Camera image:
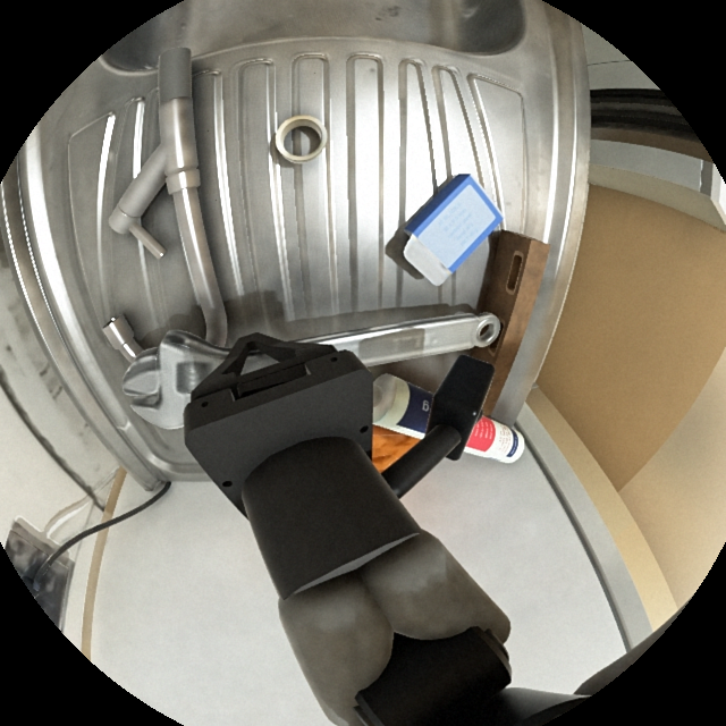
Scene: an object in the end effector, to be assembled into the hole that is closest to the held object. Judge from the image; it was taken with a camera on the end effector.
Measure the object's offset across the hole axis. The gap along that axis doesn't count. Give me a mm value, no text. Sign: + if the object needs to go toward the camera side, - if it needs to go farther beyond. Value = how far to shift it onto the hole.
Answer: -4.6

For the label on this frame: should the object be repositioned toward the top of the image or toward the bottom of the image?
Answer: Bottom

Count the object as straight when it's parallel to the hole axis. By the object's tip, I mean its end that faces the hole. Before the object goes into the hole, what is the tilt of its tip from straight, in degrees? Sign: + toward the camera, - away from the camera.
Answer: -2°

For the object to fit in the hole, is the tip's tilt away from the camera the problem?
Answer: Yes

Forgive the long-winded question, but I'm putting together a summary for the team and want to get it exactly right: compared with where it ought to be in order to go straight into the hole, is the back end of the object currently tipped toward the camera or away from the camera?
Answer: Toward

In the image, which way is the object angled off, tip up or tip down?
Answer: Tip up

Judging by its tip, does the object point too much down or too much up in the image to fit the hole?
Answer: up

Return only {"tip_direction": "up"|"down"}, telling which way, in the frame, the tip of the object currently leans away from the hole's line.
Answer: {"tip_direction": "up"}
